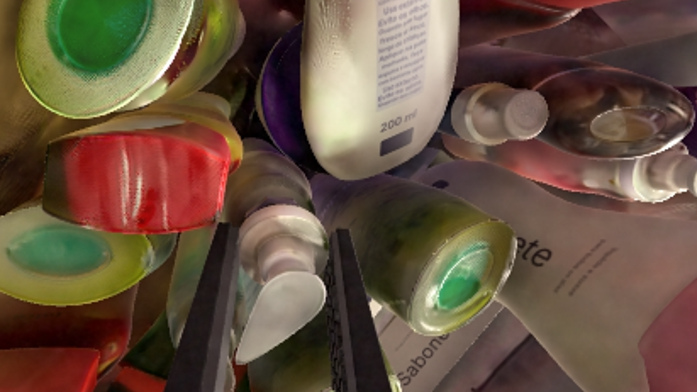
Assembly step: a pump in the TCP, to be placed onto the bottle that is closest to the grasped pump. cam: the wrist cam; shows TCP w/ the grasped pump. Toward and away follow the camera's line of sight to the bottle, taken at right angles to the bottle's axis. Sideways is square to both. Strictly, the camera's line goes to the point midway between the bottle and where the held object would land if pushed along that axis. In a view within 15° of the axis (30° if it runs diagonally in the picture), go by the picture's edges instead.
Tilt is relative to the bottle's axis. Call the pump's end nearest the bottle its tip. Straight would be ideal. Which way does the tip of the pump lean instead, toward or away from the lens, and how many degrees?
Toward the lens, 16°
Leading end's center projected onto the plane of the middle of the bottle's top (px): (277, 230)
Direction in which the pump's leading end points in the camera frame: [-0.07, -0.45, 0.89]
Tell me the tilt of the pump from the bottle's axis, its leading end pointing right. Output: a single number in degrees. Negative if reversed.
+10
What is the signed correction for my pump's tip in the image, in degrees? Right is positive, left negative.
-10°
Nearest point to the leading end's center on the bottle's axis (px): (281, 242)
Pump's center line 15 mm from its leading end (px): (284, 270)
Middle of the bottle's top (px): (277, 231)
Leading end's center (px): (281, 240)
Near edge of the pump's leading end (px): (265, 206)
